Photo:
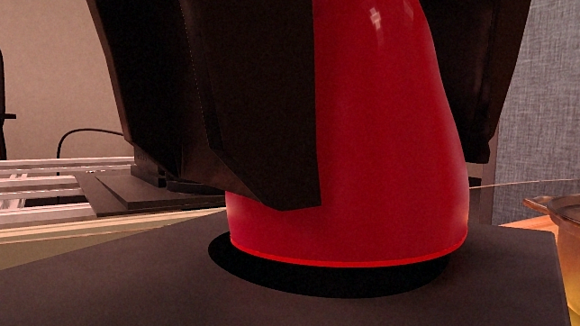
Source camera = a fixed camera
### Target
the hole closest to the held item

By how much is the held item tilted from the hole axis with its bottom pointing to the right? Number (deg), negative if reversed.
3

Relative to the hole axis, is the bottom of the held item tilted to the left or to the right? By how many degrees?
3 degrees right

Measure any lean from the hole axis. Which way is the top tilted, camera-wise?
Away from the camera.

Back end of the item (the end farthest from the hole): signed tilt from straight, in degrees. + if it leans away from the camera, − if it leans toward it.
3°
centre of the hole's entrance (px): (333, 246)
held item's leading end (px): (351, 231)
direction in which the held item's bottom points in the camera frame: [0.04, 0.99, 0.11]
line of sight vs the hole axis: 74 degrees
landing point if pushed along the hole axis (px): (351, 247)
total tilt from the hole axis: 4 degrees
